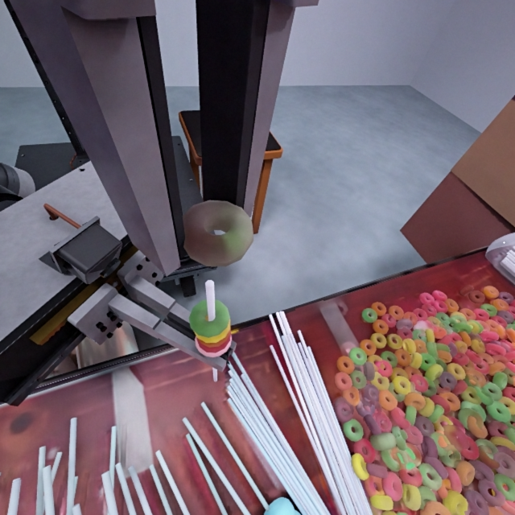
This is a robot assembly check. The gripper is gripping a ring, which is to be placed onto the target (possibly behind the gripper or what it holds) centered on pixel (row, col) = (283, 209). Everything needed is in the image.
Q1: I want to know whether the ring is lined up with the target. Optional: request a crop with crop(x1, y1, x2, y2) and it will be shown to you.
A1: crop(110, 200, 270, 360)
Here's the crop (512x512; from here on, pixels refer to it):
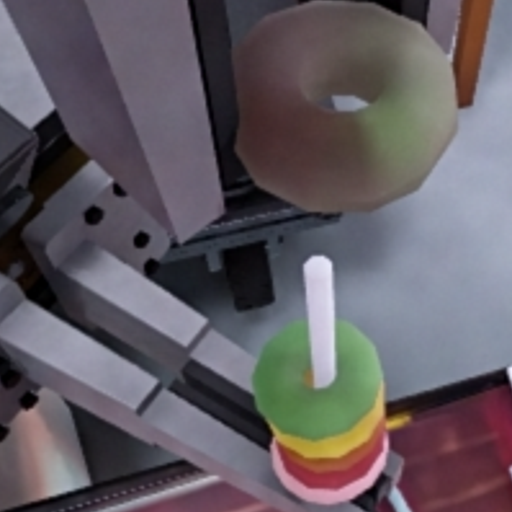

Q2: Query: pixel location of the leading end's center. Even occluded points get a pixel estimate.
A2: [341, 134]

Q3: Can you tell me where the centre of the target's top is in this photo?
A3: [318, 266]

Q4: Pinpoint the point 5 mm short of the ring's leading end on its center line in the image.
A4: [342, 92]

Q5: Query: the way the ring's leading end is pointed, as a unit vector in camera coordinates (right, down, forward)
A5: [-0.14, 0.59, 0.80]

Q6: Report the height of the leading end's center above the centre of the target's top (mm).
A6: 29

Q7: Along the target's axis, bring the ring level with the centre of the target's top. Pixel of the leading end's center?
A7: [339, 304]

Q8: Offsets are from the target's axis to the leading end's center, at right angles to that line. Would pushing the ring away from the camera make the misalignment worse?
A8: No

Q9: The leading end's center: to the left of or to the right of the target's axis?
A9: right

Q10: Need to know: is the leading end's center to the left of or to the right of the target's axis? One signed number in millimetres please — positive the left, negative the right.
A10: -2

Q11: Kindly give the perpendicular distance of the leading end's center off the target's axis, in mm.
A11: 5
